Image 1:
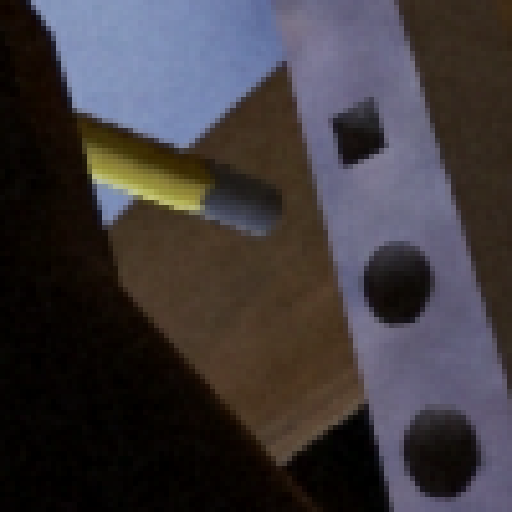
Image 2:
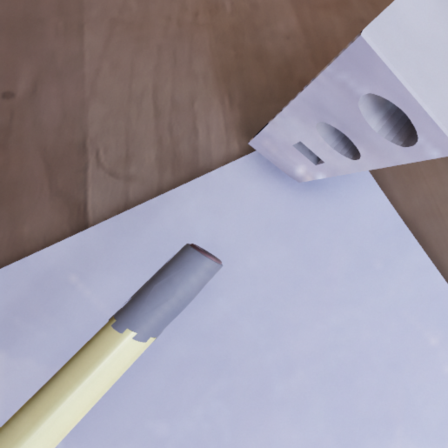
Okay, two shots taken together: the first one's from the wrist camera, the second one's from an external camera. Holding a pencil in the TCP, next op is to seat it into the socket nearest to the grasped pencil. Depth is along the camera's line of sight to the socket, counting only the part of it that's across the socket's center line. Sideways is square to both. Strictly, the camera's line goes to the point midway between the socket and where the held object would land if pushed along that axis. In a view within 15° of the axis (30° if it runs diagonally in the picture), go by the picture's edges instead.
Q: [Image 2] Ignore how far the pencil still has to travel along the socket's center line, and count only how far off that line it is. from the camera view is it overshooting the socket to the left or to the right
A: to the left
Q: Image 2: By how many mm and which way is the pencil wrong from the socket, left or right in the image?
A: 4 mm left
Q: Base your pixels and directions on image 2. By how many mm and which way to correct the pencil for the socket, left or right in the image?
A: 4 mm right
